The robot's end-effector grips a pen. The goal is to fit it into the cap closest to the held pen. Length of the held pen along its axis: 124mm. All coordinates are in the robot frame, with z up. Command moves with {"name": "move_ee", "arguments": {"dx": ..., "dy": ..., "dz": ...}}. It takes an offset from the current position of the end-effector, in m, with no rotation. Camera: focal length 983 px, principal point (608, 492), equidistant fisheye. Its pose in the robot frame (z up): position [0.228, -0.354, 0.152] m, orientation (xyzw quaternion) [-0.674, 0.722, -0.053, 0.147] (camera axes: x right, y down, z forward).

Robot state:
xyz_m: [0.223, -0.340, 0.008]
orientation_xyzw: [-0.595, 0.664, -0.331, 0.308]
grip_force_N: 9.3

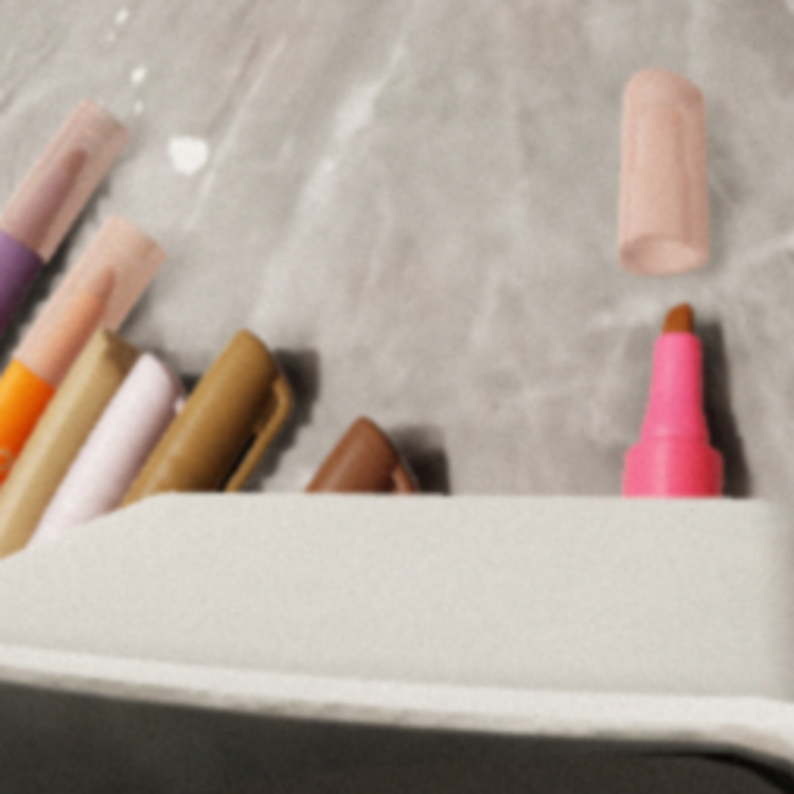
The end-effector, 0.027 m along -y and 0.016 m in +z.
{"name": "move_ee", "arguments": {"dx": 0.000, "dy": -0.027, "dz": 0.016}}

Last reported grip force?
9.3 N

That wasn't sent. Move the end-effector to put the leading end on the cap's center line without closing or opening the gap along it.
{"name": "move_ee", "arguments": {"dx": 0.000, "dy": 0.004, "dz": 0.001}}
